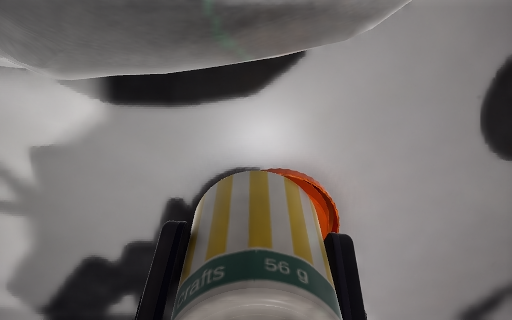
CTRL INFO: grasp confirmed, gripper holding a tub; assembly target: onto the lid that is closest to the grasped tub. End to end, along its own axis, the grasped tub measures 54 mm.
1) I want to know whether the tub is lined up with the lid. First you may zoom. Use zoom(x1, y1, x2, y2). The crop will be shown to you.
zoom(120, 60, 380, 320)
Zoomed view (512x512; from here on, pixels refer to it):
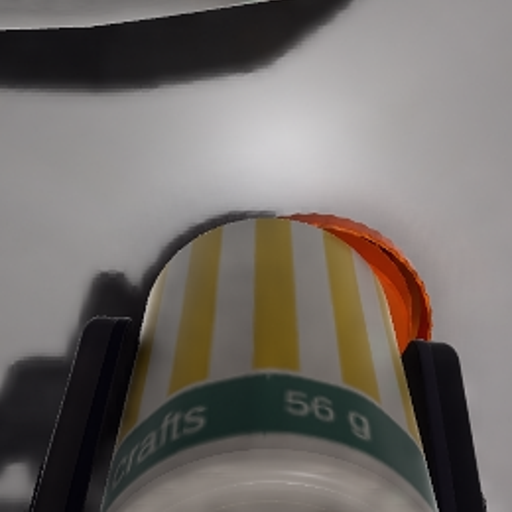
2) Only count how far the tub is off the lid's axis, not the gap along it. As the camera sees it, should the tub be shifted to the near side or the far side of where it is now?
the far side
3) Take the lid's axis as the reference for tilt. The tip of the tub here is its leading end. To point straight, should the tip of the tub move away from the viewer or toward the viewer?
toward
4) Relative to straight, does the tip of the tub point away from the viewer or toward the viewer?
away
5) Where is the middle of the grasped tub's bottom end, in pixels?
(267,333)
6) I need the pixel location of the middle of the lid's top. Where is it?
(307,339)
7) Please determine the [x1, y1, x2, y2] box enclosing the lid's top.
[204, 249, 410, 418]
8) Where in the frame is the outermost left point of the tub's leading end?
(145,342)
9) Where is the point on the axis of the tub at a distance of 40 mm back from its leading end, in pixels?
(268,504)
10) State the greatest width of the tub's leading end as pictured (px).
246 px
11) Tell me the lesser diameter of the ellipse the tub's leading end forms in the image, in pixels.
217 px
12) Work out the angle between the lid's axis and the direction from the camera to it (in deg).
38°
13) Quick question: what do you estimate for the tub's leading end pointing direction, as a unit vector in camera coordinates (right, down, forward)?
[0.00, -0.29, 0.96]
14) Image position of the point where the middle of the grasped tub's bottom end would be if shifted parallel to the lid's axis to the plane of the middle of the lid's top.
(266,311)
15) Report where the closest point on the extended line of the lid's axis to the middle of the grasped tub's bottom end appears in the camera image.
(310,363)
